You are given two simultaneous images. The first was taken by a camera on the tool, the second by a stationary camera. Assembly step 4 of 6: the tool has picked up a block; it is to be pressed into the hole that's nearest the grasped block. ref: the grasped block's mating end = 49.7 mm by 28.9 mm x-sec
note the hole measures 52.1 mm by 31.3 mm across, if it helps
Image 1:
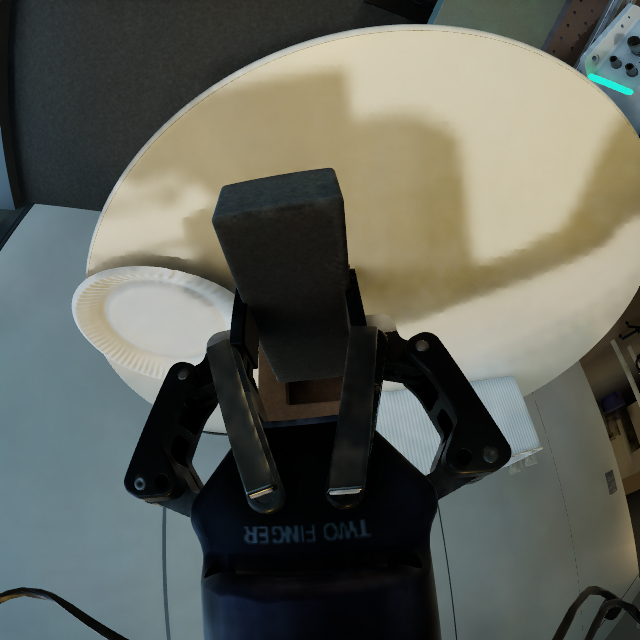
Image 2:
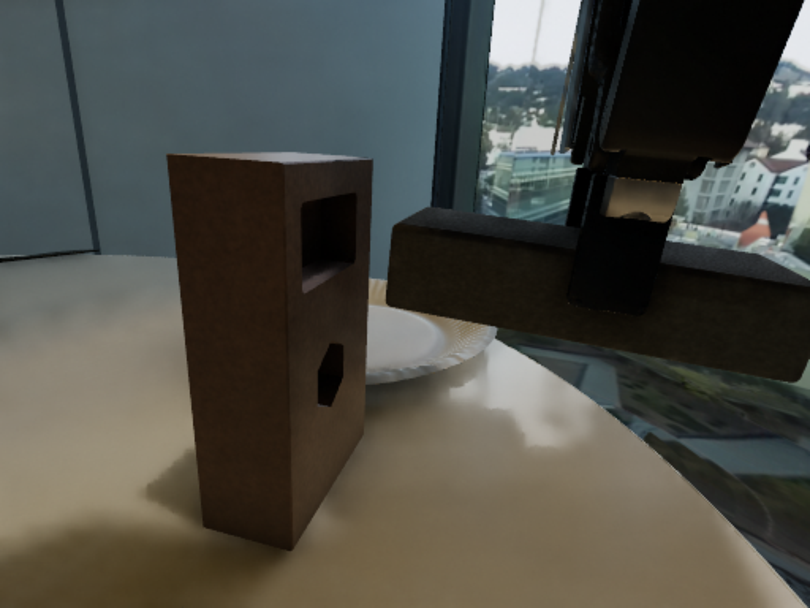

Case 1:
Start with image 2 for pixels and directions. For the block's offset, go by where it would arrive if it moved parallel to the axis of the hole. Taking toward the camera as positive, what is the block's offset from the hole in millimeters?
-1.6 mm
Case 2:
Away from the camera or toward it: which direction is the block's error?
Away from the camera.
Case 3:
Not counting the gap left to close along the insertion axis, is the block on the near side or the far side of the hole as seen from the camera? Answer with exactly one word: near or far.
far
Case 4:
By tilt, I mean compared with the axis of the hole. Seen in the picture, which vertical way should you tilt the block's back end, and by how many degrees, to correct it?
Up, 2.9°
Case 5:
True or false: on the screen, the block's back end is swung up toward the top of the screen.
False
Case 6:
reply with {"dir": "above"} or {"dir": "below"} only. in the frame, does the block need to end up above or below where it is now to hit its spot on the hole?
{"dir": "above"}
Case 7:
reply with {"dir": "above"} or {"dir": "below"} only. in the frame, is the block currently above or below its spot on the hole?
{"dir": "below"}
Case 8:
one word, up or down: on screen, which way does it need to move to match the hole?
up
